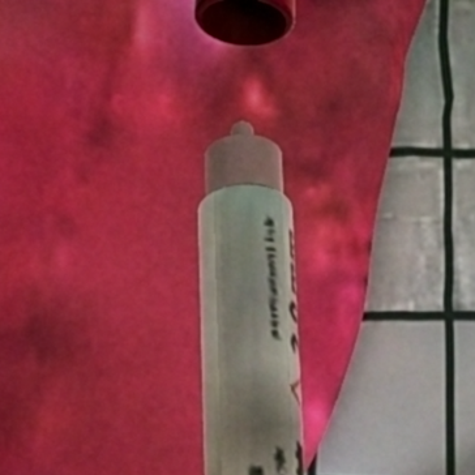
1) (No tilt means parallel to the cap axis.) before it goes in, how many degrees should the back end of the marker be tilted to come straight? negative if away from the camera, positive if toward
-8°
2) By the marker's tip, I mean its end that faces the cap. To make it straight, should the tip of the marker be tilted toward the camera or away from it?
The tip should be tilted 8° toward the camera.
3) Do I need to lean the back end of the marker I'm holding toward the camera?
No.
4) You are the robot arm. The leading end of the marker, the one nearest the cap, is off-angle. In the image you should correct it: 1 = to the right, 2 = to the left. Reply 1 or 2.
1
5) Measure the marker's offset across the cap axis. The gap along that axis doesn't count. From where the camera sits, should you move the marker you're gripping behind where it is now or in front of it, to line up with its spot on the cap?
In front
